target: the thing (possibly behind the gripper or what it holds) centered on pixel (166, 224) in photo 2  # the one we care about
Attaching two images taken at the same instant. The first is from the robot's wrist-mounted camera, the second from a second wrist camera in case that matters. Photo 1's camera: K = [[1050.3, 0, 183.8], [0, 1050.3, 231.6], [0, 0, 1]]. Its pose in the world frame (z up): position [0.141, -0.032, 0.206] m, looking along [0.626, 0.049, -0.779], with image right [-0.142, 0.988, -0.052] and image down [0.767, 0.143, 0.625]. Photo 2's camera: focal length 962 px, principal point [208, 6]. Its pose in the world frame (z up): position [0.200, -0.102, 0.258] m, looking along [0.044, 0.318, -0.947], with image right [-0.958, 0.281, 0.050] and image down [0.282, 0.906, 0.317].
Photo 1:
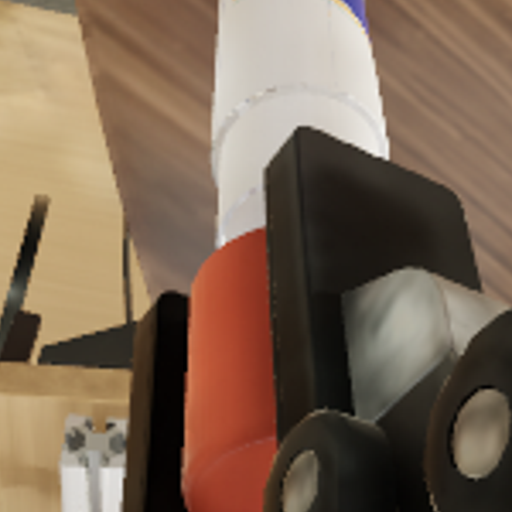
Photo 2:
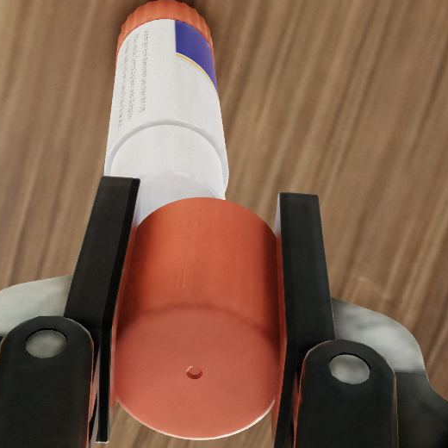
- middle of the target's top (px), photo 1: [303, 244]
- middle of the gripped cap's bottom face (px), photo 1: [307, 300]
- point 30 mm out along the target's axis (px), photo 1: [313, 416]
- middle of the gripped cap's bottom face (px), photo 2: [204, 263]
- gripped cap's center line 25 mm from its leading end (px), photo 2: [194, 369]
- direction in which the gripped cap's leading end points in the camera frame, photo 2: [0.06, -0.37, 0.93]
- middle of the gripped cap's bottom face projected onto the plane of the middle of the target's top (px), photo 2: [200, 206]
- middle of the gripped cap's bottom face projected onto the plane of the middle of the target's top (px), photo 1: [301, 200]

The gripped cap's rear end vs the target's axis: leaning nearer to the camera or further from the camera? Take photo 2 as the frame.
further

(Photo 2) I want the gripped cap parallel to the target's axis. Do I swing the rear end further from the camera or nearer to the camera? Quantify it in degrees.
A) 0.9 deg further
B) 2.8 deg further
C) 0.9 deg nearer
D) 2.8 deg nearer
D

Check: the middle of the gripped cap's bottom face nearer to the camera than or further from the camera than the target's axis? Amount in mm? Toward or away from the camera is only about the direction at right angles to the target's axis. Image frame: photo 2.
nearer, 3.5 mm

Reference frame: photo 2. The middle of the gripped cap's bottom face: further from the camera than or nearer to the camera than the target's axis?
nearer
